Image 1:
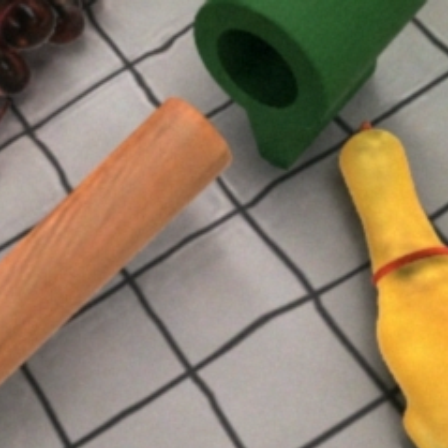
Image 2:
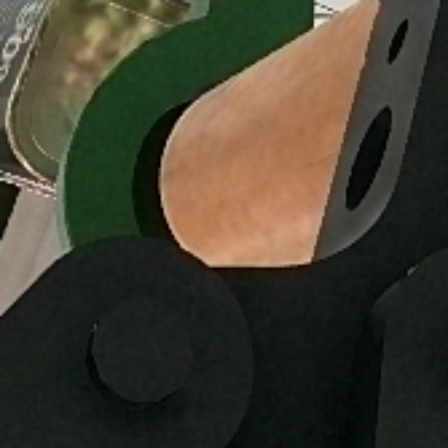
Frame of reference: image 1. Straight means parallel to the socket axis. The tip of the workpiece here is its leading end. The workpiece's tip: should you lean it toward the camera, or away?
away
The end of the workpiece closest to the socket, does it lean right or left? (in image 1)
It leans right.
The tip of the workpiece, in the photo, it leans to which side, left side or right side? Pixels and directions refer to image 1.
right
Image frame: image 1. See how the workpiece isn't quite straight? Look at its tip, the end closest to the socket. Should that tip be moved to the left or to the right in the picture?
Left
